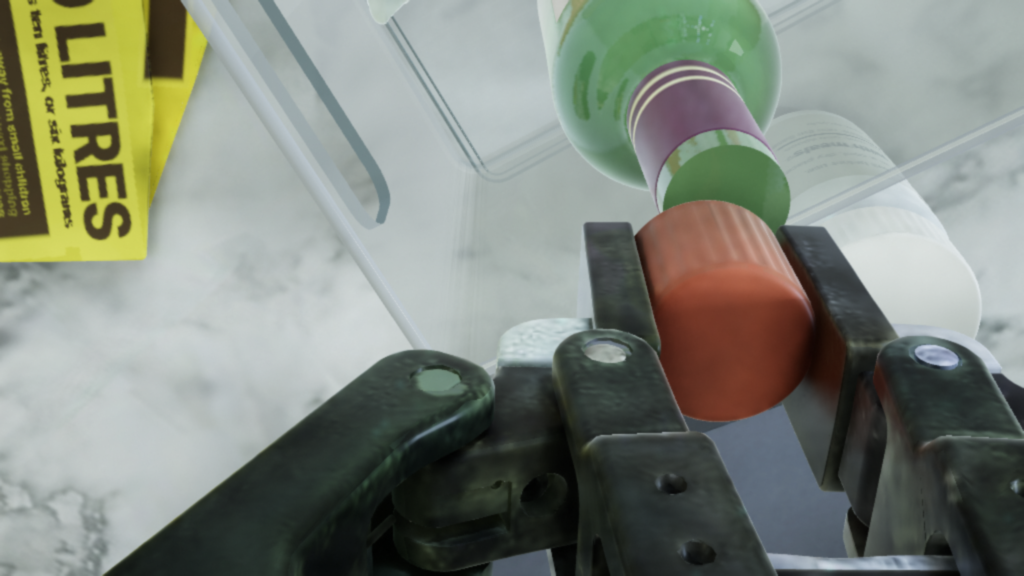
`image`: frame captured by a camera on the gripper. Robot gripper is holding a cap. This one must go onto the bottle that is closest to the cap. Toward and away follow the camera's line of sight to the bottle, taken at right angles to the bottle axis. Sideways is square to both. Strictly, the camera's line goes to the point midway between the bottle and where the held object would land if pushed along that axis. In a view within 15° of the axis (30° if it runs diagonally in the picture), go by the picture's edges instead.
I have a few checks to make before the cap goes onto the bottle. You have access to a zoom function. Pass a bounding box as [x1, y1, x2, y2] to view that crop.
[440, 50, 850, 460]
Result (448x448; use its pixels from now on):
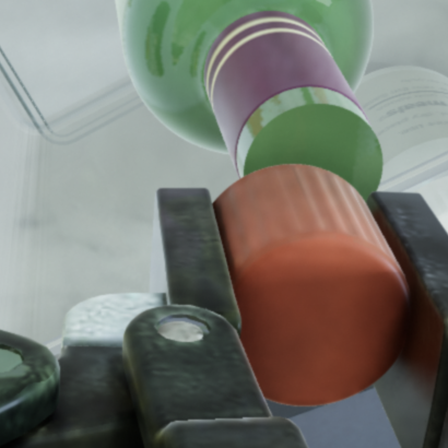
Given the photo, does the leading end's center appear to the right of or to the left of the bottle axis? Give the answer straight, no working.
Left
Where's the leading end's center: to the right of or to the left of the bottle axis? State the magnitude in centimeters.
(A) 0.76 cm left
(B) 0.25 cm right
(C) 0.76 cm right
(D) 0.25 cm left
A
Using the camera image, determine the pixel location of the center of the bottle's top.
x=313, y=170
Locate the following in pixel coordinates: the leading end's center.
x=284, y=246
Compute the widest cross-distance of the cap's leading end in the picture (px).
182 px
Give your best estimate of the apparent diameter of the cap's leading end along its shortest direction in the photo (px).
159 px
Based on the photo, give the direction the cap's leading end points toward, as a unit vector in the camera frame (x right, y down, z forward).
[-0.01, -0.44, 0.90]
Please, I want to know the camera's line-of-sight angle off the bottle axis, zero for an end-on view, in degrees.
24°
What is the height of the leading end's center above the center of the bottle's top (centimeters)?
2.04 cm
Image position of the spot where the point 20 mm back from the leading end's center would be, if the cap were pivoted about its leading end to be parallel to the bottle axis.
x=311, y=318
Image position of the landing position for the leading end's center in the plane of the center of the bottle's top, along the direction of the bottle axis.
x=263, y=187
